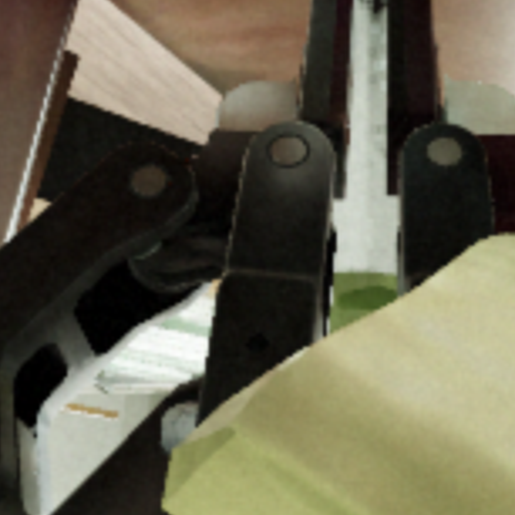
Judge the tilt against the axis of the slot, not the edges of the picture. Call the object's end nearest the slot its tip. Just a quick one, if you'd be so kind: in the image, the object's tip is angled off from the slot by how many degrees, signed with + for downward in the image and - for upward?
+14.3°
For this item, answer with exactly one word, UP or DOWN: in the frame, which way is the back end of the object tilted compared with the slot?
UP
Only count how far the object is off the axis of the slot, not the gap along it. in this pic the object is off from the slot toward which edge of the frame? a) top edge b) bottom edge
a
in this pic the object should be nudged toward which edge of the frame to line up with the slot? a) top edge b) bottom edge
b
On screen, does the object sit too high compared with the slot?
Yes
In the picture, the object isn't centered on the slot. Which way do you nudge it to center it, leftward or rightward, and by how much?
Rightward, 3.8 mm
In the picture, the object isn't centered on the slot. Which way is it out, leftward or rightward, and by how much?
Leftward, 3.8 mm
